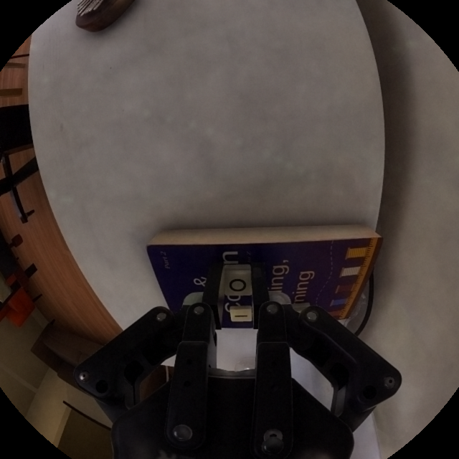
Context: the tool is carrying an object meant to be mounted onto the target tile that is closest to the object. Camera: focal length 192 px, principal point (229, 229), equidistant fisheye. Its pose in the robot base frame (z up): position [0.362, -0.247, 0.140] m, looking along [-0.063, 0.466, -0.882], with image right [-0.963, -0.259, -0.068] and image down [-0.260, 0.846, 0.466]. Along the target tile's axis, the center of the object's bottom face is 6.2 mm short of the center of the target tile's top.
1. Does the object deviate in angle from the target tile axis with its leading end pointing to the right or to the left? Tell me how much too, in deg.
0°

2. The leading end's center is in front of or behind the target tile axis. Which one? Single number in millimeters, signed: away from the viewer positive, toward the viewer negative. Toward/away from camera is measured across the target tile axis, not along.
-2.0

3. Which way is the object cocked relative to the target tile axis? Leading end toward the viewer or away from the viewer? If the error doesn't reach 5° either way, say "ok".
Away

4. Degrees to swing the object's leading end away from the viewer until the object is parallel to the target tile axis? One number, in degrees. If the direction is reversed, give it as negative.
-10

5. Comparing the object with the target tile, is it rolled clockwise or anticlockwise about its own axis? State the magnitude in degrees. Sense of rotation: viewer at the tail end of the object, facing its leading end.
0°

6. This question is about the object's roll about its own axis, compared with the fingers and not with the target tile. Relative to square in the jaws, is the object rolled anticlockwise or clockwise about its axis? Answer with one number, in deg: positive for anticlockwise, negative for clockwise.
1

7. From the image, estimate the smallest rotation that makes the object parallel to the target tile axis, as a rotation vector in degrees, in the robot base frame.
[-9, -2, 0]

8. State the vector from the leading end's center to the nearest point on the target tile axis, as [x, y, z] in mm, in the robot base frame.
[-0.2, 2.0, 0.0]

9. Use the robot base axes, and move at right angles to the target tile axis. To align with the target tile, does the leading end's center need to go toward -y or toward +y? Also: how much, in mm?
2.0 mm +y
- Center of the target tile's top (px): (237, 278)
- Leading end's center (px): (237, 281)
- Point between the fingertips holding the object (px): (237, 274)
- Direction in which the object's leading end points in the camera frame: [0.07, -0.31, 0.95]
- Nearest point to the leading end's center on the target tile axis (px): (237, 283)
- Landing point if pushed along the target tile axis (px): (238, 276)
